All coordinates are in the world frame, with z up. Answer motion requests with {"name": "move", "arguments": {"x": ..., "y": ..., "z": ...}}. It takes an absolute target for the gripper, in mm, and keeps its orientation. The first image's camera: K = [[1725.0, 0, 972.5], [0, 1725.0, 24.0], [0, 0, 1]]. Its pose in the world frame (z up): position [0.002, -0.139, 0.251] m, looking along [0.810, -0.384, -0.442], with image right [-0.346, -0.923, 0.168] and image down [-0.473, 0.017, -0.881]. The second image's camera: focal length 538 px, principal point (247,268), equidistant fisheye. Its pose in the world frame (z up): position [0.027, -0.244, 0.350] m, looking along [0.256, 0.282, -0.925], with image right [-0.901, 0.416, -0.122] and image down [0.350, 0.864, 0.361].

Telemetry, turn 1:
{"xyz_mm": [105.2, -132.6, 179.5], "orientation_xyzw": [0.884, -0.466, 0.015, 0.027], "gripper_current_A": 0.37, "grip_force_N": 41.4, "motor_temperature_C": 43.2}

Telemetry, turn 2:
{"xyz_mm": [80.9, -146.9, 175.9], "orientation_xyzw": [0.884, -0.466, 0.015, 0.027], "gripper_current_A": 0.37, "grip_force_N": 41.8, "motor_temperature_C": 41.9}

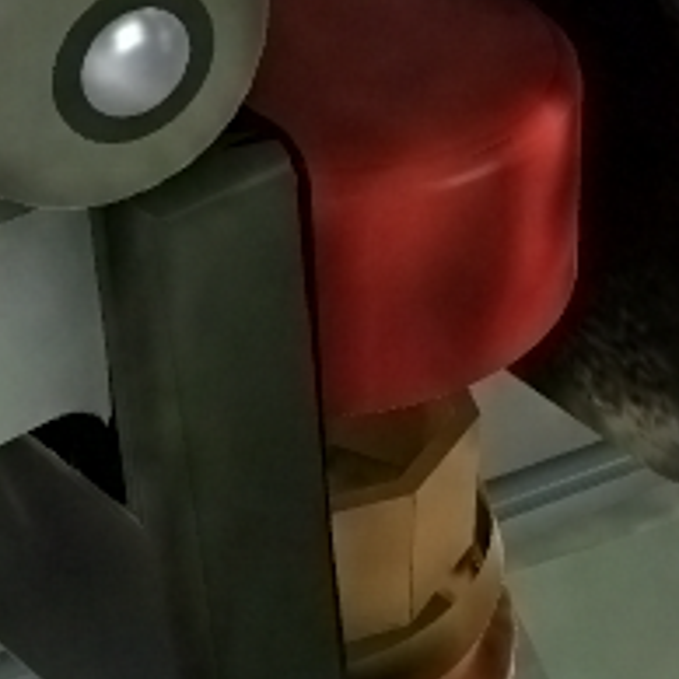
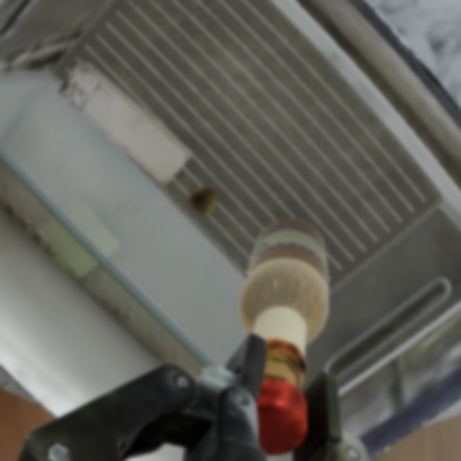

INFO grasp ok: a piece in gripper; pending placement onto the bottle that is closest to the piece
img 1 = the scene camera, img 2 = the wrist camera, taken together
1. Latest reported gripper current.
0.37 A
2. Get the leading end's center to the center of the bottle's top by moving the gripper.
{"name": "move", "arguments": {"x": 84.2, "y": -144.9, "z": 163.6}}
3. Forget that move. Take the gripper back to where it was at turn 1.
{"name": "move", "arguments": {"x": 105.2, "y": -132.6, "z": 179.5}}
